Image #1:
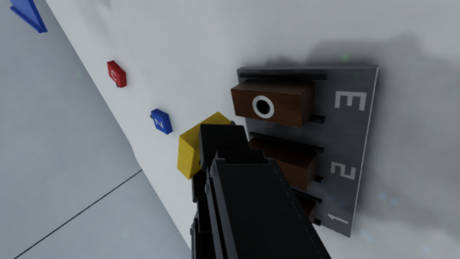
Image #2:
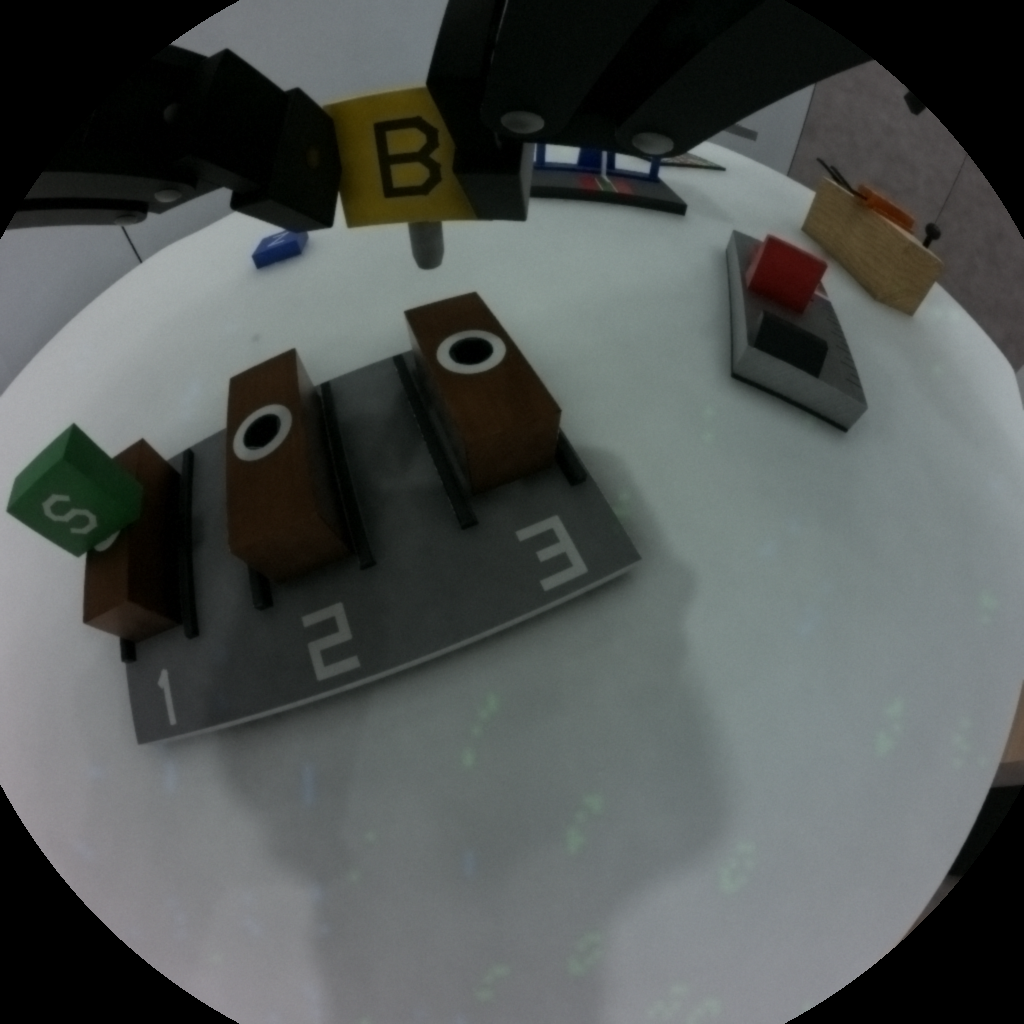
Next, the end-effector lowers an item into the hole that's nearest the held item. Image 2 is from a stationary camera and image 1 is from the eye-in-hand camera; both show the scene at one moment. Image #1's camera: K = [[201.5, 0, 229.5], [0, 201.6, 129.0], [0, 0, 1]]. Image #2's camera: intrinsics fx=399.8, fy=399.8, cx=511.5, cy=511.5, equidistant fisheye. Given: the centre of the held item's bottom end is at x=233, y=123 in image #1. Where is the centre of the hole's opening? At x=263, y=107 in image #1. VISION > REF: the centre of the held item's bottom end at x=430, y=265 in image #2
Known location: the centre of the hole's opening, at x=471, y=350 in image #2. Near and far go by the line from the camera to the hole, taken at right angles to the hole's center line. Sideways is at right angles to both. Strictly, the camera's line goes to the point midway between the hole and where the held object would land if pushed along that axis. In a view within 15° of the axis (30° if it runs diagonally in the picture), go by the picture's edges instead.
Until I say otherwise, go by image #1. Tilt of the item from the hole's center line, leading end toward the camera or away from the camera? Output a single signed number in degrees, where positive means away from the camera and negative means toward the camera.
0
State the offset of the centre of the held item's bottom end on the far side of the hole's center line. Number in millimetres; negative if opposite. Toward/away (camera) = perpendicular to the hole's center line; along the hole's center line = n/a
9.8
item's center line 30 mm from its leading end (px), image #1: x=192, y=153
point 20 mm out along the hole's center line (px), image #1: x=242, y=124
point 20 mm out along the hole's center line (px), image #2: x=463, y=264
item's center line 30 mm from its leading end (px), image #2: x=413, y=114
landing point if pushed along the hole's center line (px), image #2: x=439, y=330
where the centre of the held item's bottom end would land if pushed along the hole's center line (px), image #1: x=249, y=110
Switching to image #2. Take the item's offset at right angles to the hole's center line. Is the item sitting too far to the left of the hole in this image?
Yes
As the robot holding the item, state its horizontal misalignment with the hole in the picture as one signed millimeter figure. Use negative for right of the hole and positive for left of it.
+6.0 mm
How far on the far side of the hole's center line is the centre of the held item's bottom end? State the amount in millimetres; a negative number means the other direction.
8.4
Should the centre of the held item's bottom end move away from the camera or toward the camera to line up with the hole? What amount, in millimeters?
toward, 8.4 mm
